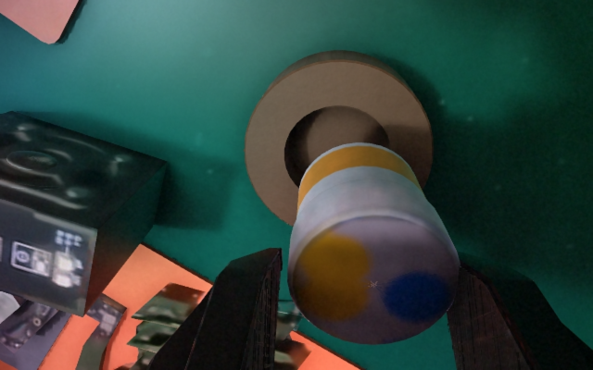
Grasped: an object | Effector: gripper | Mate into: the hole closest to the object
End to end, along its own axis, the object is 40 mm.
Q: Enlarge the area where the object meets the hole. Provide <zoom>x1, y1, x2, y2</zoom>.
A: <zoom>190, 60, 470, 340</zoom>
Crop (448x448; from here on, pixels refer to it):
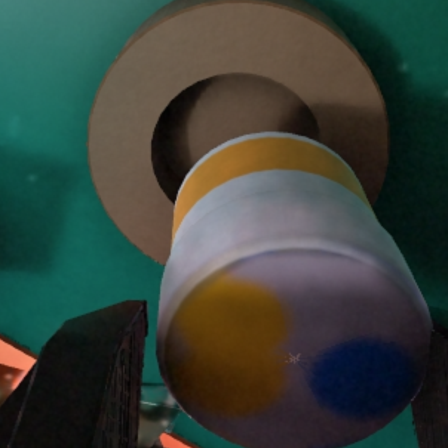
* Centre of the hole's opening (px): (235, 153)
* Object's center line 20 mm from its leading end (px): (276, 276)
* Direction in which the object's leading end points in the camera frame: [0.06, -0.43, 0.90]
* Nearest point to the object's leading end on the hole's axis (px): (235, 198)
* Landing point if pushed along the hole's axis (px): (264, 168)
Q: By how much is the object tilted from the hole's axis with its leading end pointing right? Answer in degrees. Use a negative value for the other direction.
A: -1
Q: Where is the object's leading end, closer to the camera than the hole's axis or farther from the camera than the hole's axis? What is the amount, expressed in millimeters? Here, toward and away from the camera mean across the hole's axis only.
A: 3.2 mm farther
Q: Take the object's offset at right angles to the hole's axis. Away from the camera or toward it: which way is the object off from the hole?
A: away
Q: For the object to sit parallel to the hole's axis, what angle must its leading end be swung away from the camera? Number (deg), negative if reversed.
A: 2
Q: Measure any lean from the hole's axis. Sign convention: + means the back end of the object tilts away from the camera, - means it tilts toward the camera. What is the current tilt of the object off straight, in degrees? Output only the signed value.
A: +2
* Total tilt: 2°
